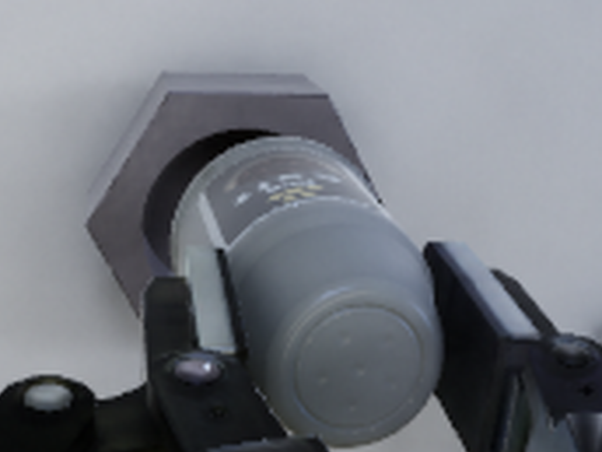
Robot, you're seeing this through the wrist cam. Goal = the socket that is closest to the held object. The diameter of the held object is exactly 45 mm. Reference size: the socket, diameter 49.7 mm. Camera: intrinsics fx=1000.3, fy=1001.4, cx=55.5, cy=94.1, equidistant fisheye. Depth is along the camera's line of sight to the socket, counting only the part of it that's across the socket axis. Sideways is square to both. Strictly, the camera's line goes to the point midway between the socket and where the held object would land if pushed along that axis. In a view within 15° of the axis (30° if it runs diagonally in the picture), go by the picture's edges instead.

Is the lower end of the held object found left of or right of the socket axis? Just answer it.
right

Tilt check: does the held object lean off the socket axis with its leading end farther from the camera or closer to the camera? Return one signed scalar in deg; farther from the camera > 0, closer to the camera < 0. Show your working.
If it were straight, the held object would be seen about 20° from end-on
It's seen about 18° from end-on
Its back end leans 20 - 18 = 2° closer to the camera, so its leading end points farther from the camera
Final answer: 2

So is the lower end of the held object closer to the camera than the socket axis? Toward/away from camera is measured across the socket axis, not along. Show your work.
Leading end at x=276, y=240, socket at x=242, y=228
Gap along the axis ≈ 33.3 mm
Pushed straight in, it lands at x=253, y=198
Its miss has a component of 21.9 px closer to the camera
Scale that way ≈ 3.89 px/mm
Offset = 21.9 / 3.89 = 5.6 mm
Final answer: yes

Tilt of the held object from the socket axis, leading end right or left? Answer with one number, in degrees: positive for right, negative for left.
-1
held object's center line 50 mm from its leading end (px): x=326, y=320
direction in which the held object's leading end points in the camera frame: [0.04, -0.12, 0.99]
